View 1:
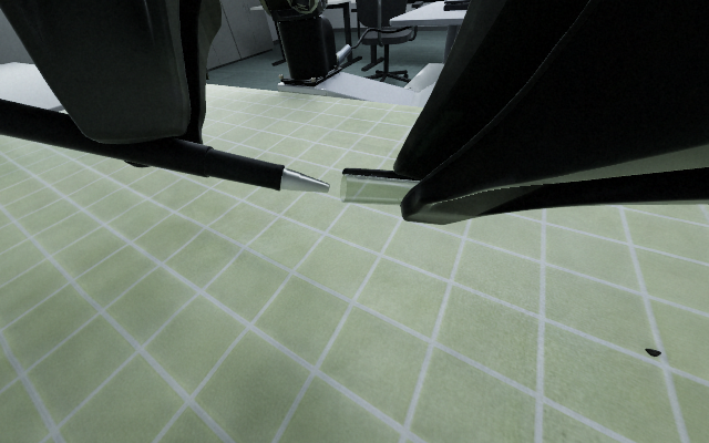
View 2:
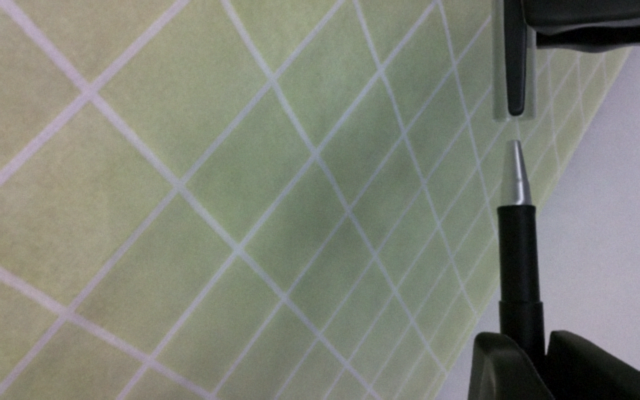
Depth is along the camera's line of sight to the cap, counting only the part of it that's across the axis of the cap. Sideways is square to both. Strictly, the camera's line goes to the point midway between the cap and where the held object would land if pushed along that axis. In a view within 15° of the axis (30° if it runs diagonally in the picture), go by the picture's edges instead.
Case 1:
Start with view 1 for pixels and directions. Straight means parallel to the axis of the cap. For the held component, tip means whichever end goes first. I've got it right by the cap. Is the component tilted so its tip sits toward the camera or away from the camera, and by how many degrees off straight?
Tip toward the camera, 3°

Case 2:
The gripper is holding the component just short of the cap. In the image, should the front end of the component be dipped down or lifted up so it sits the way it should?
up

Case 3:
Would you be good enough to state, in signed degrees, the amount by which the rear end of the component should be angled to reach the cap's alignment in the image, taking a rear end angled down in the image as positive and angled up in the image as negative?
+8°
